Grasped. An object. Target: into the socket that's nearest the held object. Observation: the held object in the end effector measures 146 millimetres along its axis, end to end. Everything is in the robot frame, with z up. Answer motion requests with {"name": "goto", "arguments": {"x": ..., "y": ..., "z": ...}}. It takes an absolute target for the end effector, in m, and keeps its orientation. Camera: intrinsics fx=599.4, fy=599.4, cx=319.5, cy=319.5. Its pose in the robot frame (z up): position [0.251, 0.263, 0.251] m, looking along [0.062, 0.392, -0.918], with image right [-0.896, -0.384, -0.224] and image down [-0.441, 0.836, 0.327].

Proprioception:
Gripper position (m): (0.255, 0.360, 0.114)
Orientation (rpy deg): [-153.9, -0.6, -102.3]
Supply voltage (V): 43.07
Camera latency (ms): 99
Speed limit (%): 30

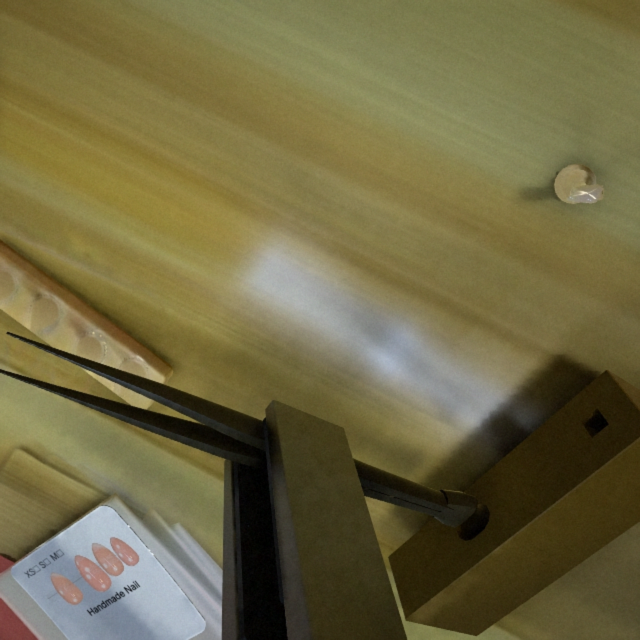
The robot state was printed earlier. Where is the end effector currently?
(0.255, 0.360, 0.114)

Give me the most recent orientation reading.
[-153.9, -0.6, -102.3]
